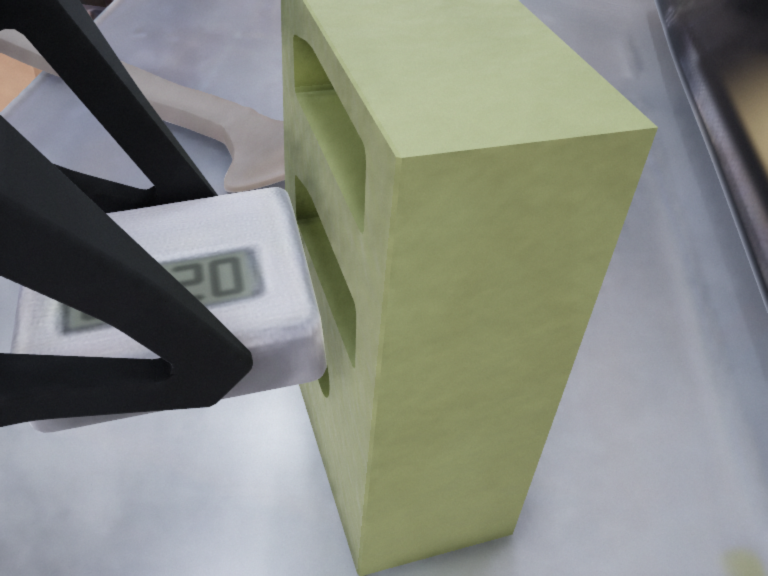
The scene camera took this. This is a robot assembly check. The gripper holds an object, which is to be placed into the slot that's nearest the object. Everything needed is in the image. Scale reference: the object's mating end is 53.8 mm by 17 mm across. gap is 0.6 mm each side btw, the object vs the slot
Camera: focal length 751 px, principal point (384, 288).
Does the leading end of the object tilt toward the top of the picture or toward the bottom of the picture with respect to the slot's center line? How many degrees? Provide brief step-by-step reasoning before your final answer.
Leading end at (305, 266)
50 mm back along its center line: (75, 308)
If it were straight, that would be at (69, 303)
The difference has a component of 6.0 px toward the bottom of the picture
At about 4.75 px/mm, that's 6.0 / 4.75 = 1.3 mm
Its tail end leans asin(1.3 / 50) = 1° that way, so its leading end points toward the top of the picture
Final answer: Up, 1 degree

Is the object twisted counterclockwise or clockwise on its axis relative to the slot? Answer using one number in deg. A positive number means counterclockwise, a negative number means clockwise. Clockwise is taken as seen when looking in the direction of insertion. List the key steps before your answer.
Across its leading end, its midline runs from (302, 238) to (309, 292)
Matched to the slot, that would run from (302, 238) to (309, 292)
So it's rolled about 0°
Final answer: 0

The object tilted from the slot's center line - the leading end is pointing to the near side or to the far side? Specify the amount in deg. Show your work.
If it were straight, the object would be seen about 80° from end-on
It's seen about 87° from end-on
Its tail end leans 87 - 80 = 7° to the far side, so its leading end points to the near side
Final answer: Near side, 7 degrees

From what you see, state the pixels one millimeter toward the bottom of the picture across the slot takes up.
4.4

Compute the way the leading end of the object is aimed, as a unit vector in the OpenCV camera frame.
[0.97, -0.18, 0.15]

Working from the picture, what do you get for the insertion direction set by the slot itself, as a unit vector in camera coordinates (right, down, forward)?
[0.95, -0.16, 0.27]

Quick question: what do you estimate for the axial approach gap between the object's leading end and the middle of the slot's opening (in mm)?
4.3 mm

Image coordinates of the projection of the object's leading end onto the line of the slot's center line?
(303, 259)

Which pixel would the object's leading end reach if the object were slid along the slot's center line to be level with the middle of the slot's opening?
(324, 263)

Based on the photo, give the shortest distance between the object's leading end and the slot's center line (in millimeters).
1.9 mm
